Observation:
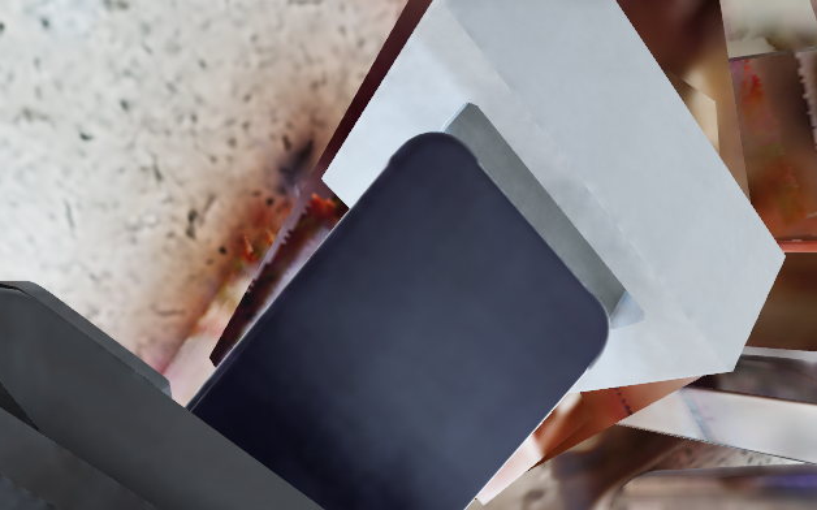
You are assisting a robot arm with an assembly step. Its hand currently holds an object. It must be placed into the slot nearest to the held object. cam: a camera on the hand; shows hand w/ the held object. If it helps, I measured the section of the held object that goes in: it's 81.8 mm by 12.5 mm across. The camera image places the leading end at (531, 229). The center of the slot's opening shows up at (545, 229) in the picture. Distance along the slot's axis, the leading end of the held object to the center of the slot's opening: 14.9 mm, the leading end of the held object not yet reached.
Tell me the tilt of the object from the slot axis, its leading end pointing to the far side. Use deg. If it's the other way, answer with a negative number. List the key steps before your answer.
If it were straight, the object would be seen about 46° from end-on
It's seen about 66° from end-on
Its rear end leans 66 - 46 = 20° to the far side, so its leading end points to the near side
So: -20
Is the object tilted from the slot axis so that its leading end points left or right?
Right
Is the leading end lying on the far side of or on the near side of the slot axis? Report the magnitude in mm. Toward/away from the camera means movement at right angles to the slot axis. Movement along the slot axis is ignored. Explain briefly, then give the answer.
Leading end at (531, 229), slot at (545, 229)
Gap along the axis ≈ 14.9 mm
Pushed straight in, it lands at (555, 195)
Its miss has a component of 33.3 px to the near side
Scale that way ≈ 2.78 px/mm
Offset = 33.3 / 2.78 = 12.0 mm
So: 12.0 mm to the near side
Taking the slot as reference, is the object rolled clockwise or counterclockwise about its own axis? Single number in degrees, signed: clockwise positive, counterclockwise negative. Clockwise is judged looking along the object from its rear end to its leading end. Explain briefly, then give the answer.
Across its leading end, its midline runs from (448, 133) to (602, 312)
Matched to the slot, that would run from (447, 134) to (604, 312)
So it's rolled about 1° clockwise
So: +1
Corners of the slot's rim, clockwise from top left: (469, 95), (650, 319), (604, 331), (435, 133)
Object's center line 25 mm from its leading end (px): (471, 299)
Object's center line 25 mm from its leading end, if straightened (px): (487, 292)
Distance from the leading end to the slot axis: 12.4 mm
